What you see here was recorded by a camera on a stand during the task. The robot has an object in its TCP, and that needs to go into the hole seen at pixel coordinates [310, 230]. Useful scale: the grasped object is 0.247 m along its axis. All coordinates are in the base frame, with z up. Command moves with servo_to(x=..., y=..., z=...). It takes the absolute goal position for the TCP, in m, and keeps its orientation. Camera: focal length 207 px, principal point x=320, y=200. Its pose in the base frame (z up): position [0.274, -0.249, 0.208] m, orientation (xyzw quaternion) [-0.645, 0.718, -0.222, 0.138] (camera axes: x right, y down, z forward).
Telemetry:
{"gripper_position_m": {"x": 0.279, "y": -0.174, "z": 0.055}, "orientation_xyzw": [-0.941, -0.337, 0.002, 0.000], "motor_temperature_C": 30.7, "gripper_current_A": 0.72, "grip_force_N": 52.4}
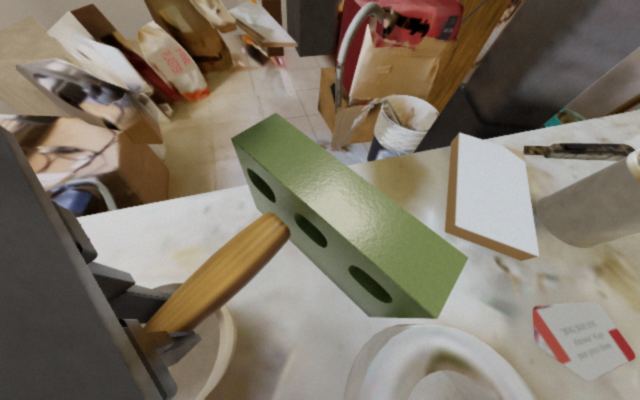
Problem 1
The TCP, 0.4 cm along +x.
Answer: servo_to(x=0.283, y=-0.174, z=0.055)
